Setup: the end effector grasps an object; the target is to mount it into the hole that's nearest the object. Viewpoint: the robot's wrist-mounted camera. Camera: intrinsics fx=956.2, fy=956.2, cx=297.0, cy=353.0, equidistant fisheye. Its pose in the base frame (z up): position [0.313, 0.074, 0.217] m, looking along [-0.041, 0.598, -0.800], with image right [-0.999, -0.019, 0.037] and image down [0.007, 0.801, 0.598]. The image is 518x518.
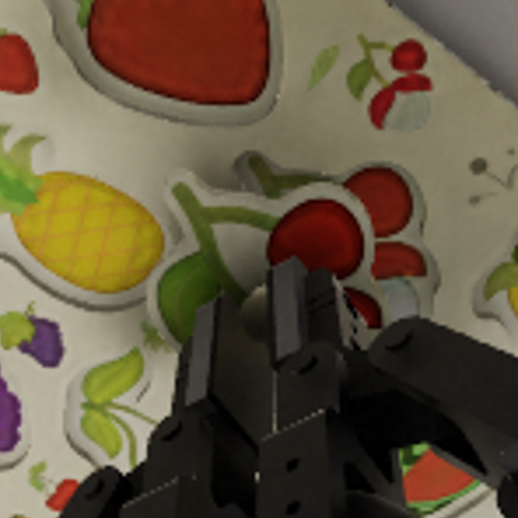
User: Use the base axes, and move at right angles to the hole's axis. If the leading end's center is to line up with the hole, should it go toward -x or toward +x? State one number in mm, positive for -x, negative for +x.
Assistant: 15.4

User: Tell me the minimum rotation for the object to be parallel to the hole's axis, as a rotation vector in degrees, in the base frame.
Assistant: [-3, -2, 0]

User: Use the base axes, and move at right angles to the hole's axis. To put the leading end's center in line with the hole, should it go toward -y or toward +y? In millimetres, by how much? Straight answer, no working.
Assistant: +y, 6.5 mm

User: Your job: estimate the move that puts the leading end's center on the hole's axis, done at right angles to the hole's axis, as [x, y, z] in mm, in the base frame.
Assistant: [-15.4, 6.5, 0.0]

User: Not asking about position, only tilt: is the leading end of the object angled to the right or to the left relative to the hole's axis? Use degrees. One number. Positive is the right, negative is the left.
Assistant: 2

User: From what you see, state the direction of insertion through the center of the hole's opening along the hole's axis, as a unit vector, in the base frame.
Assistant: [0.00, 0.00, -1.00]

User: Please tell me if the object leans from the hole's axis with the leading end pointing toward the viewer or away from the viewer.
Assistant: away

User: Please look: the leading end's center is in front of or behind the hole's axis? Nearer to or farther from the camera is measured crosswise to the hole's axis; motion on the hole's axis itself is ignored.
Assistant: in front

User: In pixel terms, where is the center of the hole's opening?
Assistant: (329, 271)

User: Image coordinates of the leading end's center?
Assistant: (270, 304)

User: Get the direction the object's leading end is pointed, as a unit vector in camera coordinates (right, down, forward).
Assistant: [0.00, -0.55, 0.84]

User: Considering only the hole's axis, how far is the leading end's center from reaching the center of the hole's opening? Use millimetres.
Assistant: 25.1 mm

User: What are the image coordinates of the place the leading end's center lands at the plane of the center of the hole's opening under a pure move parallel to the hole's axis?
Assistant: (269, 249)

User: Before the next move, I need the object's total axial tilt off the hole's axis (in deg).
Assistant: 4°
